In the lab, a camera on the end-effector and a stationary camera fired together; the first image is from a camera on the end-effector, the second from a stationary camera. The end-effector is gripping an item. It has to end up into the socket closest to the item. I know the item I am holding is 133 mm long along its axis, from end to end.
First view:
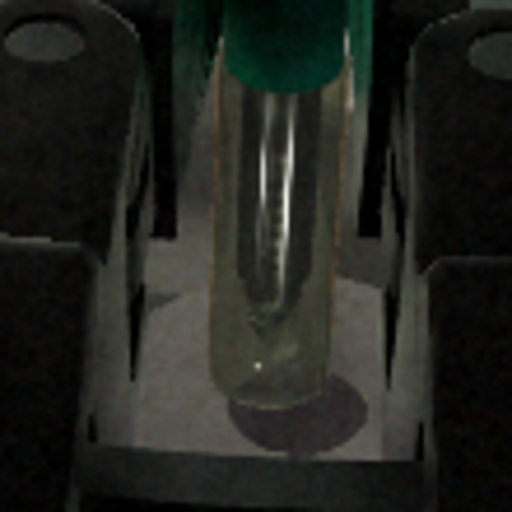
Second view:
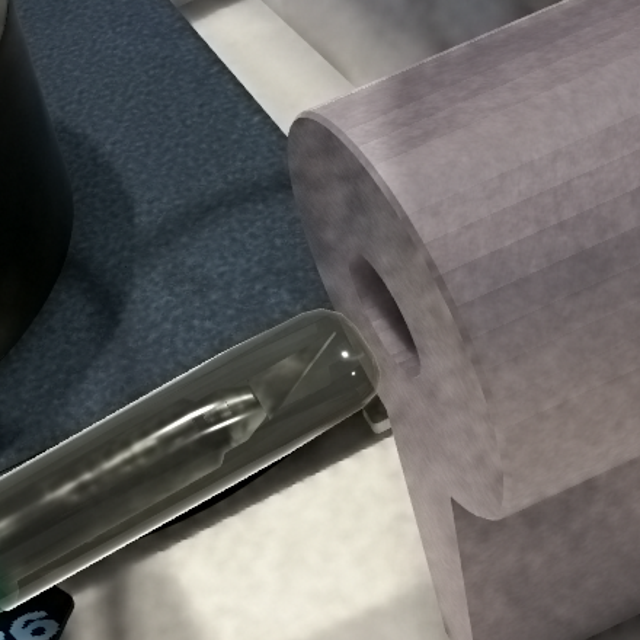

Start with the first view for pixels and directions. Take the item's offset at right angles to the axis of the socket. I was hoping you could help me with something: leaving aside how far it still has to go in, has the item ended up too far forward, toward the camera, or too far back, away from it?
forward
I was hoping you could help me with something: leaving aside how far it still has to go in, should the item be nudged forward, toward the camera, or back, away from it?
back
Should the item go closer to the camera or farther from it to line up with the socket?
Farther
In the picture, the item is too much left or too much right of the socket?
Too much left
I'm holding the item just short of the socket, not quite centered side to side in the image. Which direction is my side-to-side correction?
Rightward.
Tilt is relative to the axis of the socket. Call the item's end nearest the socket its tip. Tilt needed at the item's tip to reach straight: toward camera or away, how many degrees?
Away, 8°
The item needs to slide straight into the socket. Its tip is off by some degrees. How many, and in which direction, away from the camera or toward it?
8 degrees, toward the camera.
